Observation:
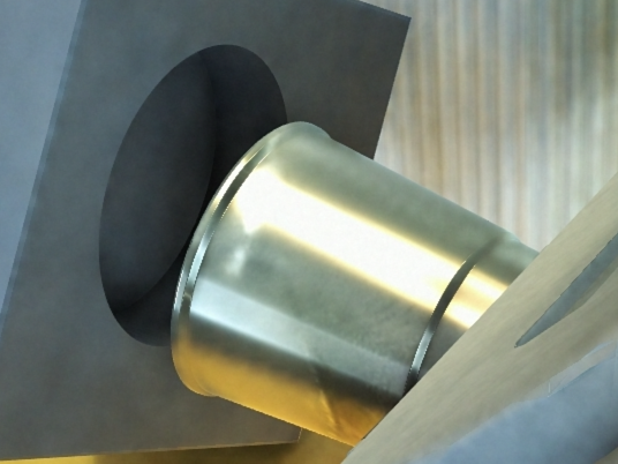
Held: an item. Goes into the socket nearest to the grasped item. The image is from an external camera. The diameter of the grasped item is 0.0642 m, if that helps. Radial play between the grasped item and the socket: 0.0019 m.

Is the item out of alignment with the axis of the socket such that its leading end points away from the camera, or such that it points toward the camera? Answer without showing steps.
toward
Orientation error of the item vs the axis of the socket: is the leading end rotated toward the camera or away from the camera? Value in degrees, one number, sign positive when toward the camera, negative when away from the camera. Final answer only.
6
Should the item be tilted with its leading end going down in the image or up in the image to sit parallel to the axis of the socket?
down
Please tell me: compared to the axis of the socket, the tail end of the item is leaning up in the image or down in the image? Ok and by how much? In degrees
down, 5°
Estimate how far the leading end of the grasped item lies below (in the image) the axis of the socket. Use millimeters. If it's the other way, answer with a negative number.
9
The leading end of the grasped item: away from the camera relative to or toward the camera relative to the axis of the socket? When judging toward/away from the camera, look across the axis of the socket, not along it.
away
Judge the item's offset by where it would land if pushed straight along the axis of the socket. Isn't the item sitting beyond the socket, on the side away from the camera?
Yes
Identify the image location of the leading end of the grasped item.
(254, 257)
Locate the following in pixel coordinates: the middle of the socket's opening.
(199, 196)
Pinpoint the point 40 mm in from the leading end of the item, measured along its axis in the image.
(412, 327)
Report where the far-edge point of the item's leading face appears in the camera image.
(311, 274)
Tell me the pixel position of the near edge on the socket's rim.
(112, 166)
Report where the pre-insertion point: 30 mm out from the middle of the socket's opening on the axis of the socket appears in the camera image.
(312, 233)
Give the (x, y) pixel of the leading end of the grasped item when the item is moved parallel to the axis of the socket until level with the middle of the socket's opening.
(214, 244)
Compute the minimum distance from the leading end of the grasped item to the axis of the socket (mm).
15 mm
